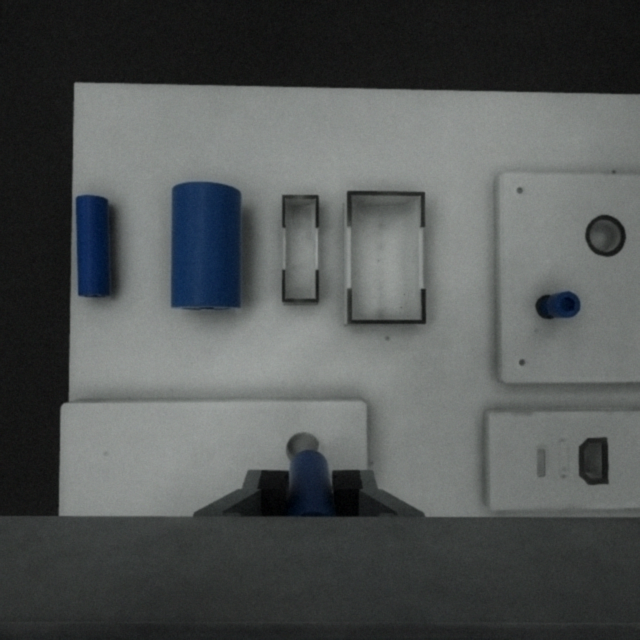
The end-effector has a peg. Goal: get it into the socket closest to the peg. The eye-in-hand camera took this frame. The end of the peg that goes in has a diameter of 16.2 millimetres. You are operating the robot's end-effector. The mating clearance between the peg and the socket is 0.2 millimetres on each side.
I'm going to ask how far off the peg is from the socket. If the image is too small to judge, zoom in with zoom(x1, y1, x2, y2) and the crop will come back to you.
zoom(240, 410, 370, 540)
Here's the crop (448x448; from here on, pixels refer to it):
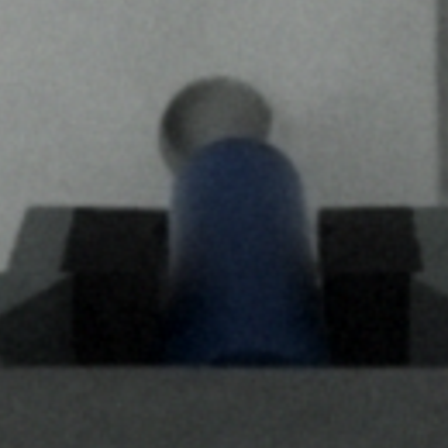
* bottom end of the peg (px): (237, 200)
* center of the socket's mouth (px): (218, 136)
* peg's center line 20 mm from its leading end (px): (241, 280)
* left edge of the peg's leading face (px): (169, 201)
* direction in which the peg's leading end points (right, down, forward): [-0.04, -0.12, 0.99]
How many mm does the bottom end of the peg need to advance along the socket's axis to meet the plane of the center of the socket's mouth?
Unclear from nearly end-on: roughly 19 to 45 mm. A side view would settle it.
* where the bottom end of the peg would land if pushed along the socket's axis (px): (232, 121)
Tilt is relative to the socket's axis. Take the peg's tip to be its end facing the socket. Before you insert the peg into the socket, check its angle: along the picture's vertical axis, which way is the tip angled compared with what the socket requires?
Up
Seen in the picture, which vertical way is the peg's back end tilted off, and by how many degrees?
Down, 9°
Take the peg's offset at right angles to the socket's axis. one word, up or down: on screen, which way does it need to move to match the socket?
down
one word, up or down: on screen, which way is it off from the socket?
up
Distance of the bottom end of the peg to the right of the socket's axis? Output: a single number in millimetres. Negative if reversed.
2.0
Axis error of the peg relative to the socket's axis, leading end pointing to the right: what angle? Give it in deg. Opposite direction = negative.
0
